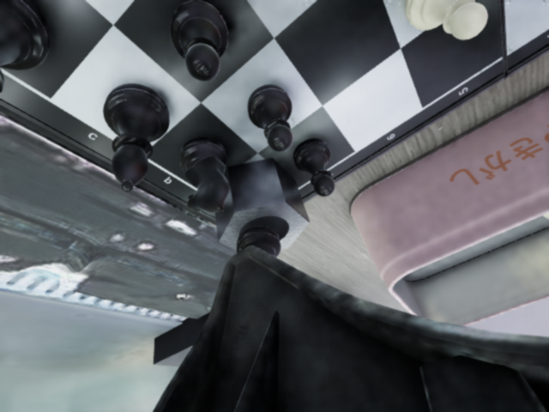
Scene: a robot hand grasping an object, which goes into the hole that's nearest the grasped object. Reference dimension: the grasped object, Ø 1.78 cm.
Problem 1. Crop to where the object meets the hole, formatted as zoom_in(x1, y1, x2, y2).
zoom_in(210, 180, 320, 290)
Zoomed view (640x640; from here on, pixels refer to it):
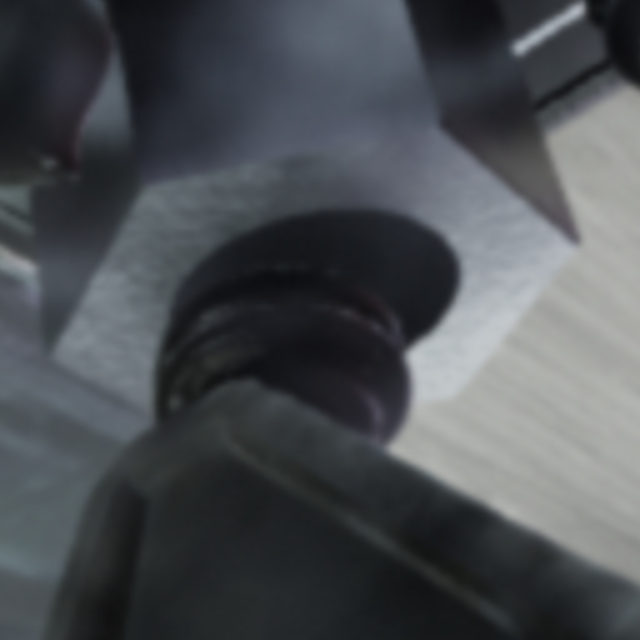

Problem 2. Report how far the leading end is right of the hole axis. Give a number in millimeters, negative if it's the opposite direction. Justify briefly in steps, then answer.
Leading end at (278,351), hole at (317,302)
Gap along the axis ≈ 3.5 mm
Pushed straight in, it lands at (270,310)
Its miss has a component of 47.3 px left
Scale that way ≈ 14.05 px/mm
Offset = 47.3 / 14.05 = 3.4 mm
So: -3.4

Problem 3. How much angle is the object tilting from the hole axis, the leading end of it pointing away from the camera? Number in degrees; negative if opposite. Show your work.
If it were straight, the object would be seen about 57° from end-on
It's seen about 47° from end-on
Its tail end leans 57 - 47 = 10° towards the camera, so its leading end points away from the camera
So: 10

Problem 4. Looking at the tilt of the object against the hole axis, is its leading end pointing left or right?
Right
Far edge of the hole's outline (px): (332,380)
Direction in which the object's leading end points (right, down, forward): [-0.12, -0.64, 0.76]
